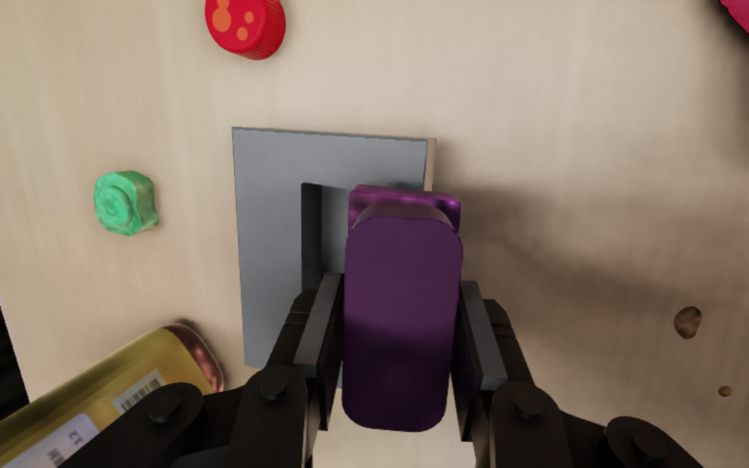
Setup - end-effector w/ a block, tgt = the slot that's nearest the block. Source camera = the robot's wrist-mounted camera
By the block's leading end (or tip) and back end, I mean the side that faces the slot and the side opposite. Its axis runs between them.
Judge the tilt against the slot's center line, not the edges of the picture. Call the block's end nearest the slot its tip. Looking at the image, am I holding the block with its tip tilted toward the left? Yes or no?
Yes
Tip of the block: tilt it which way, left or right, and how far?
11° to the right
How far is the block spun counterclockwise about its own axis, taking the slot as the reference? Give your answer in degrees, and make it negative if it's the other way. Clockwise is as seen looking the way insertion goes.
1
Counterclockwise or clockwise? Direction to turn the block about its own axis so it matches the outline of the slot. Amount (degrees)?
1° clockwise
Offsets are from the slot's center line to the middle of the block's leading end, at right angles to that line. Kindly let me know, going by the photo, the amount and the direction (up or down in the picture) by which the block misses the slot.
Up, 3.3 mm
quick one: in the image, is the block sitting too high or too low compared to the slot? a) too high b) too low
a
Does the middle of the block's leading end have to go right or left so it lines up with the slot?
Left
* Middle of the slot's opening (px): (337,266)
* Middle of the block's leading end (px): (398,281)
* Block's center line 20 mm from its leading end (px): (398,307)
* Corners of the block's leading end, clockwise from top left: (355,184), (454,189), (436,367), (350,360)
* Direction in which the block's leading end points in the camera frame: [0.07, -0.26, 0.96]
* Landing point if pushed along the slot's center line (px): (406,265)
